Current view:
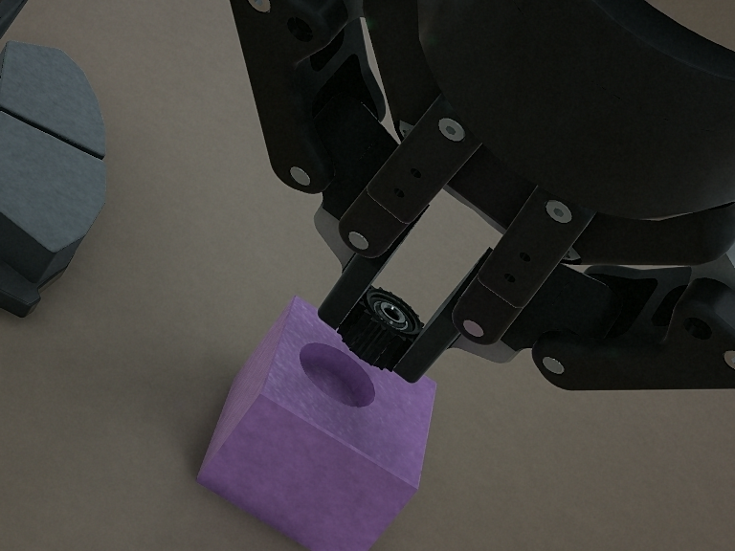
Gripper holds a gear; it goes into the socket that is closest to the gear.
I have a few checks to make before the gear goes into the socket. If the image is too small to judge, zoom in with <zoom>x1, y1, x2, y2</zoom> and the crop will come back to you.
<zoom>280, 270, 440, 430</zoom>
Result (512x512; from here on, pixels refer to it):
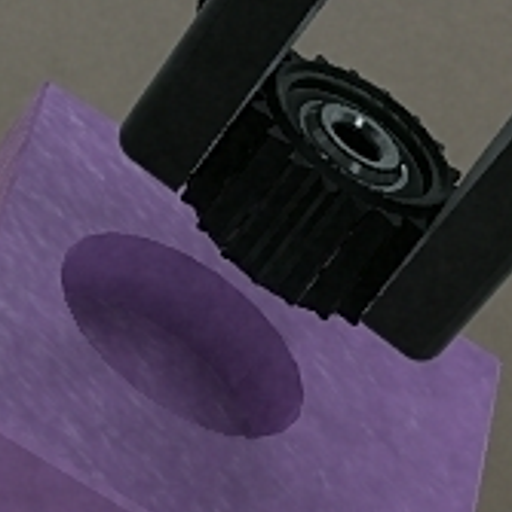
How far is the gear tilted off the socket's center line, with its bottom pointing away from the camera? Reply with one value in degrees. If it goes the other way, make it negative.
-1
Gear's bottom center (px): [280, 239]
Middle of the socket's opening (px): [183, 333]
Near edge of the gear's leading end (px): [243, 288]
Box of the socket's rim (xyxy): [60, 233, 304, 436]
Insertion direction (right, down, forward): [-0.53, 0.72, 0.45]
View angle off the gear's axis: 63°
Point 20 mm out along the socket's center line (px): [322, 150]
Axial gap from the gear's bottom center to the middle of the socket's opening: 11.7 mm
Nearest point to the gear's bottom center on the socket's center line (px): [264, 227]
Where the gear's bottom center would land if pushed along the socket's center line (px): [199, 345]
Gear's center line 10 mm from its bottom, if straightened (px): [351, 147]
